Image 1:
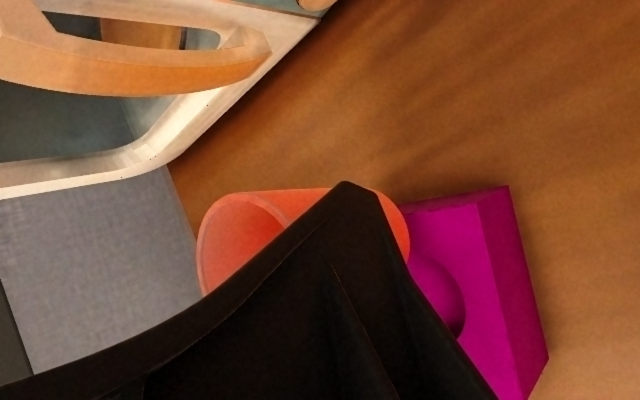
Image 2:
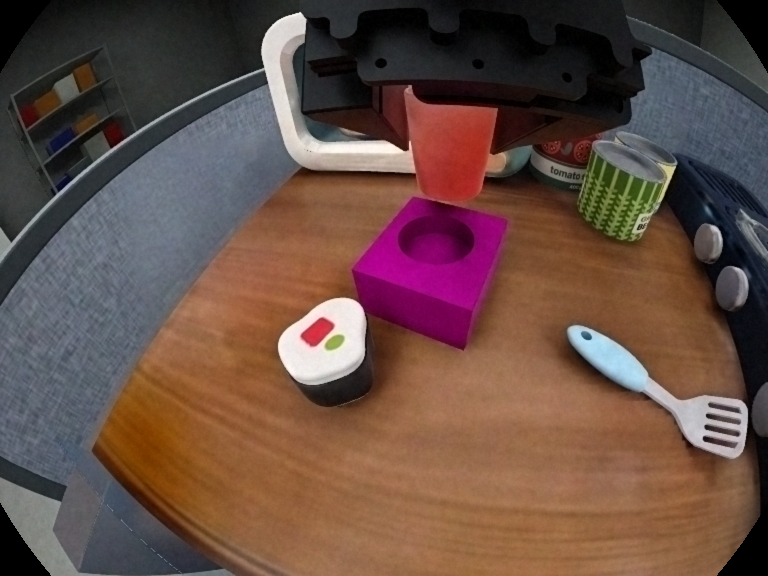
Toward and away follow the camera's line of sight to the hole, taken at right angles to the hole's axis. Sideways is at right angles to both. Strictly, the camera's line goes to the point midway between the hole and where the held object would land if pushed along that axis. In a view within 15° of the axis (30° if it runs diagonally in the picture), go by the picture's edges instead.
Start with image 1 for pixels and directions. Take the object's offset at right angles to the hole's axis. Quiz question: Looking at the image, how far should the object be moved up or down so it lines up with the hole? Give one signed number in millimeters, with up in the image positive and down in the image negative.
-26.1 mm

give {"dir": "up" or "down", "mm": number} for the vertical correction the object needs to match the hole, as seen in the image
{"dir": "down", "mm": 26.1}

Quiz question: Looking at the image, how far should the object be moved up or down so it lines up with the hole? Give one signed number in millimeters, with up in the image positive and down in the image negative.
-26.1 mm

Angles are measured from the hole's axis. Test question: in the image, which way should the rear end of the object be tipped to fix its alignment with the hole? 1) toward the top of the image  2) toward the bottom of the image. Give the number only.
2
